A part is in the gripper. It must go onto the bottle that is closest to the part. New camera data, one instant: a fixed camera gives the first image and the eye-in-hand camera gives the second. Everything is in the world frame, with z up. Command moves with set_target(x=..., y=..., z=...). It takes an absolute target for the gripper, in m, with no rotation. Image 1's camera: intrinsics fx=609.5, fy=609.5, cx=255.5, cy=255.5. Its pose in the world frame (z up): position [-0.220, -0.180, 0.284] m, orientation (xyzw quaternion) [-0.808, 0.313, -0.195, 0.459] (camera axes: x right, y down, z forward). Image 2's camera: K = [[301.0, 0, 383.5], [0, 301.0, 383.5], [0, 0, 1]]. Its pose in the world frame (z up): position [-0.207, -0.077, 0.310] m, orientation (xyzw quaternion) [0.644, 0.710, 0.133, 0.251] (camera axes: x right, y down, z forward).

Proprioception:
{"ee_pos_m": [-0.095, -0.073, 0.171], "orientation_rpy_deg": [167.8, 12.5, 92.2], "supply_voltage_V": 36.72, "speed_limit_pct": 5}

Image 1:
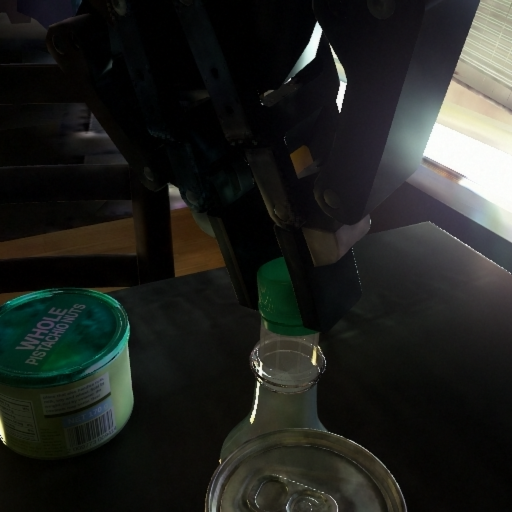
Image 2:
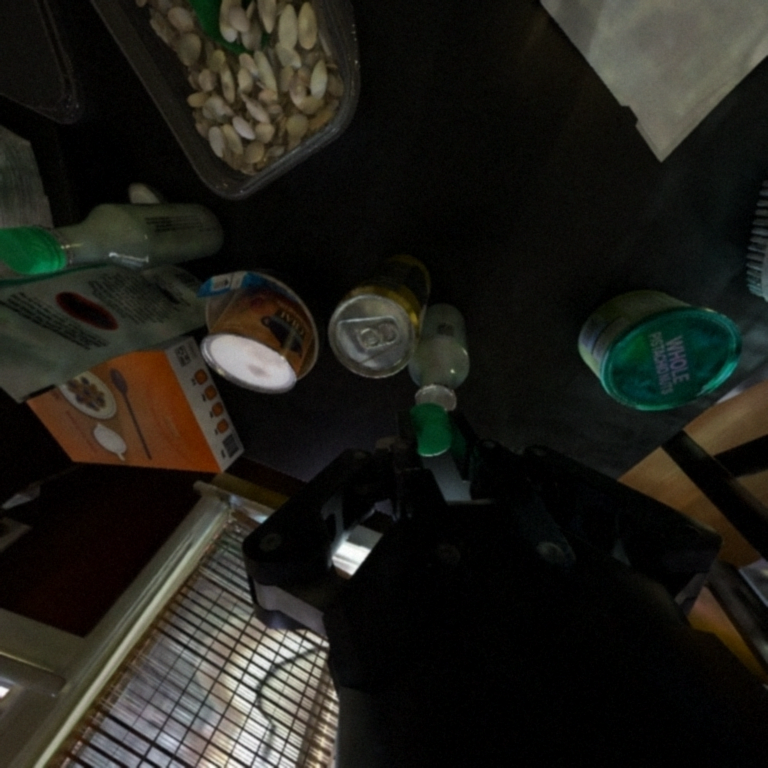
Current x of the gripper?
-0.095
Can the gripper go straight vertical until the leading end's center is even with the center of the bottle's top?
set_target(x=-0.095, y=-0.073, z=0.167)
